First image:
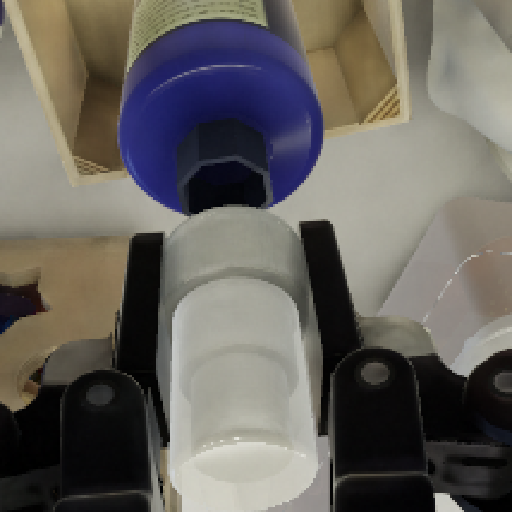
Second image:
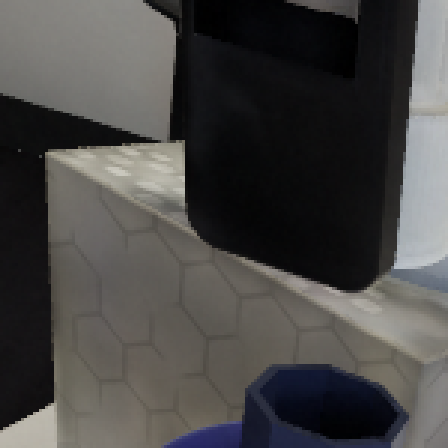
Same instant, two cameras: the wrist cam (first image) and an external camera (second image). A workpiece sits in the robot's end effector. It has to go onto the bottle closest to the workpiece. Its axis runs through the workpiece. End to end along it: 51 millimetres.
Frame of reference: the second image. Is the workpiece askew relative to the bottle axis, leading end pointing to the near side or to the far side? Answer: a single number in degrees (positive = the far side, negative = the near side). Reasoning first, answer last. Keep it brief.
If it were straight, the workpiece would be seen about 70° from end-on
It's seen about 71° from end-on
Its back end leans 71 - 70 = 1° to the far side, so its leading end points to the near side
=> -1
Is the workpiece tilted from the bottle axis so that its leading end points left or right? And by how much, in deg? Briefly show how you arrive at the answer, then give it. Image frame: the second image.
Leading end at [338, 223]
10 mm back along its center line: [345, 138]
If it were straight, that would be at [351, 141]
The difference has a component of 6.5 px left
At about 9.0 px/mm, that's 6.5 / 9.0 = 0.7 mm
Its back end leans asin(0.7 / 10) = 4° that way, so its leading end points right
=> Right, 4°
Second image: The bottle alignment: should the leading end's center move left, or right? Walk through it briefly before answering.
Leading end at [338, 223], bottle at [331, 402]
Gap along the axis ≈ 24.3 mm
Pushed straight on, it lands at [312, 393]
Its miss has a component of 19.7 px left
Scale that way ≈ 7.54 px/mm
Offset = 19.7 / 7.54 = 2.6 mm
=> Right
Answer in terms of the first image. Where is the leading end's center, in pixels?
[232, 261]
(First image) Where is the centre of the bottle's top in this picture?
[225, 194]
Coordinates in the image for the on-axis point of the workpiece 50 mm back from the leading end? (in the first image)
[243, 473]
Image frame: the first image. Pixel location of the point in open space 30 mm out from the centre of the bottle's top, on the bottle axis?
[232, 292]
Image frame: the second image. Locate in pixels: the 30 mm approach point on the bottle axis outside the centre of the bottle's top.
[367, 188]
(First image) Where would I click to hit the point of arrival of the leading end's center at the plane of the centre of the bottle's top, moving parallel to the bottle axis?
[226, 183]
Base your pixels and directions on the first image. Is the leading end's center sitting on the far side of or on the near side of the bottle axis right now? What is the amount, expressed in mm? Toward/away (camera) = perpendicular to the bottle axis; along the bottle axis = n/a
Near side, 3.0 mm
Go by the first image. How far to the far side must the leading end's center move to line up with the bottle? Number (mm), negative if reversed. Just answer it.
3.0
